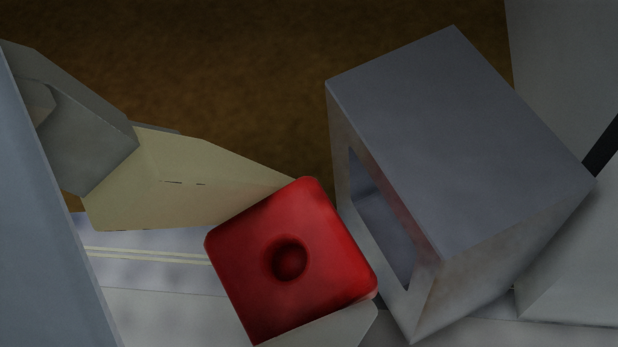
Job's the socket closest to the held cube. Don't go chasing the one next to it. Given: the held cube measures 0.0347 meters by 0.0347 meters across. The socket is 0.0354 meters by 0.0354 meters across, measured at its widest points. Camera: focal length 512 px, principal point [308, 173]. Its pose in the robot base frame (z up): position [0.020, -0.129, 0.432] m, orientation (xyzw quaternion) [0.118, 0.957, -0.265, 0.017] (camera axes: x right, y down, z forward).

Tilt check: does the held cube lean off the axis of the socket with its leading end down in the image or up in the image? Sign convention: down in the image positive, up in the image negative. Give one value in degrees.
-4.6
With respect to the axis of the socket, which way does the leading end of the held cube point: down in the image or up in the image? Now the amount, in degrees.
Up, 4.6°
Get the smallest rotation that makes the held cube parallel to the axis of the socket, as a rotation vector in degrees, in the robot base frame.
[2, -8, -2]
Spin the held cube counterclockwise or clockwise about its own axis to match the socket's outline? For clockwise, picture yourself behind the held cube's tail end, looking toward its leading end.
Counterclockwise
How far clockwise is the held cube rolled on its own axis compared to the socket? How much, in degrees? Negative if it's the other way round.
10.2
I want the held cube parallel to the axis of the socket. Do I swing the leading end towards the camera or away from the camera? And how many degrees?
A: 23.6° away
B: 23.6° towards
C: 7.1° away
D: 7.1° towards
C
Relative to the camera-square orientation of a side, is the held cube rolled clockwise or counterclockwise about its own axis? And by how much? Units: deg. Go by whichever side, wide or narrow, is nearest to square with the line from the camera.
Counterclockwise, 10.2°
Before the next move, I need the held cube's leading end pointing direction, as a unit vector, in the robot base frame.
[-0.96, -0.26, 0.14]
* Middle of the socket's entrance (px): [378, 221]
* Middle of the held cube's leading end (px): [349, 235]
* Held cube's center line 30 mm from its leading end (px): [257, 290]
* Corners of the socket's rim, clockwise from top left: [348, 141], [418, 250], [406, 293], [350, 200]
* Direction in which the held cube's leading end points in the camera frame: [0.86, -0.51, 0.04]
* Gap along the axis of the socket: 9.6 mm
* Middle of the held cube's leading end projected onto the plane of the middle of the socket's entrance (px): [378, 220]
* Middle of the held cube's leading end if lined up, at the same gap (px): [349, 236]
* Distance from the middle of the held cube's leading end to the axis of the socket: 0.5 mm
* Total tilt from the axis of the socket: 8.5°
